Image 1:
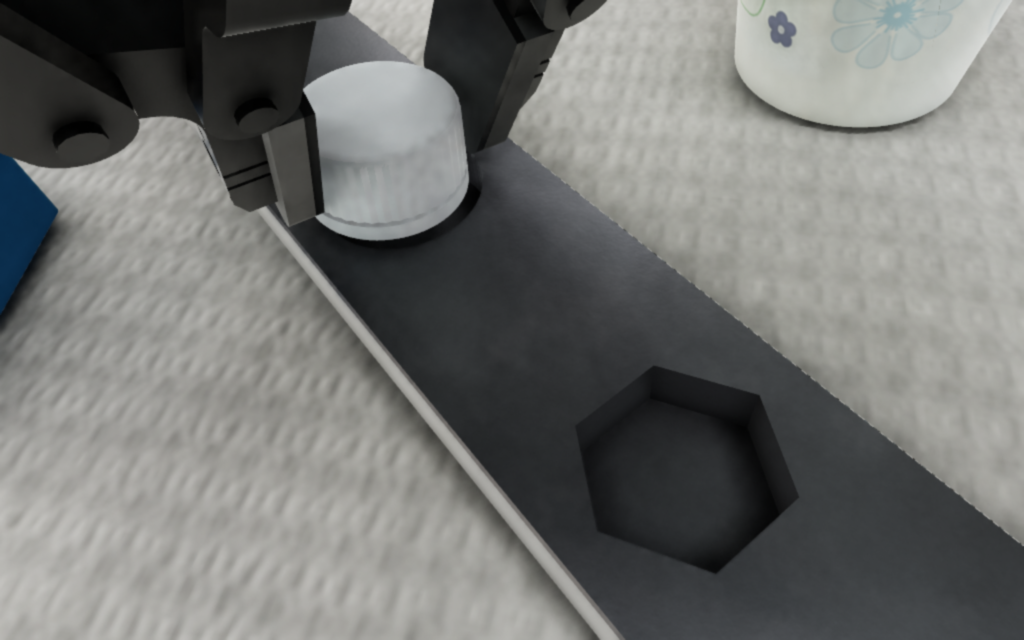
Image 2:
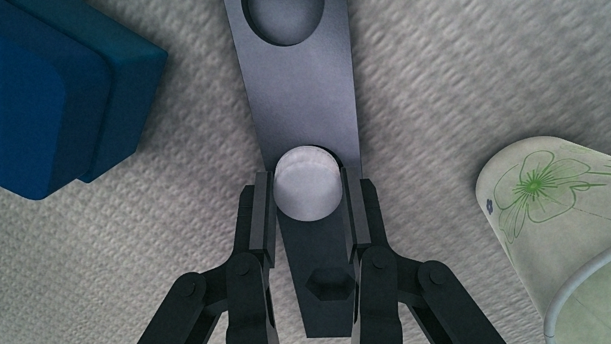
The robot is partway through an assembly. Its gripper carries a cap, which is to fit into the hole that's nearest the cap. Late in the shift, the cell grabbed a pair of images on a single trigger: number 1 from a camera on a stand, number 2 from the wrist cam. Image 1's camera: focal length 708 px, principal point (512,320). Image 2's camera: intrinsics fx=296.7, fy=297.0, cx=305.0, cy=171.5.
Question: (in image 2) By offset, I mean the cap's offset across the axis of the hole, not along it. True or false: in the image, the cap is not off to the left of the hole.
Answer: False
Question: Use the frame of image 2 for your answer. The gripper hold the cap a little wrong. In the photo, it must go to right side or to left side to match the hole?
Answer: Right side
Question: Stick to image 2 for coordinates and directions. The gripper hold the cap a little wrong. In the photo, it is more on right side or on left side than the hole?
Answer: Left side
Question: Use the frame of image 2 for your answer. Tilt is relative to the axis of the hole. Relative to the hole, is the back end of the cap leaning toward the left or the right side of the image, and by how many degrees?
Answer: Toward the right side, 5 degrees
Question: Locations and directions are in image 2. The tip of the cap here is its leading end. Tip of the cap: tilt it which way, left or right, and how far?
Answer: 5° to the right
